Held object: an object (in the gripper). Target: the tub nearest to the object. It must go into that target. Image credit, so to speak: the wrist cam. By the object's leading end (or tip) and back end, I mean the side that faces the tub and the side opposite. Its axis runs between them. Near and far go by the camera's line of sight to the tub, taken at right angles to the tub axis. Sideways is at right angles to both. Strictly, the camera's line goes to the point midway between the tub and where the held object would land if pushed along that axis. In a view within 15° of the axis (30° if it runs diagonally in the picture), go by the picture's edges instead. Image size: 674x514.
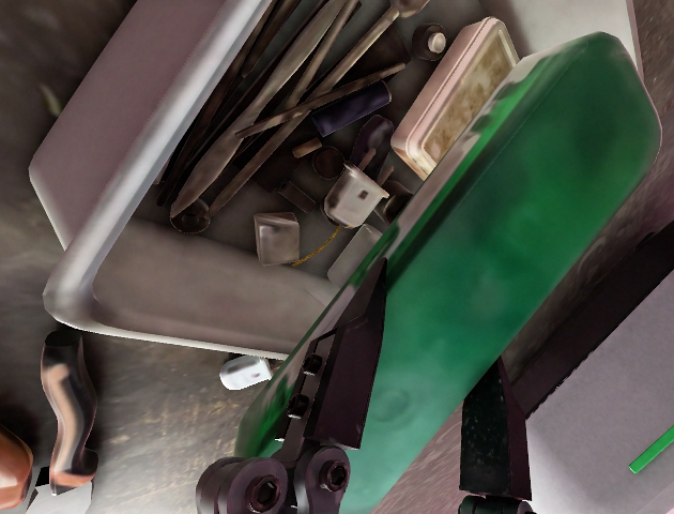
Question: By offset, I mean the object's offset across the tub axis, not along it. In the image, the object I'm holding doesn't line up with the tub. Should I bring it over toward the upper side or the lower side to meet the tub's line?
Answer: upper
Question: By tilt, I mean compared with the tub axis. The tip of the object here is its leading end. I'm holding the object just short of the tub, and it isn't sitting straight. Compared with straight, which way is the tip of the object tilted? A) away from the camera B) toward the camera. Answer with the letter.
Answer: A
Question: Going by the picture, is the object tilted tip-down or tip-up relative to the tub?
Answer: tip-down
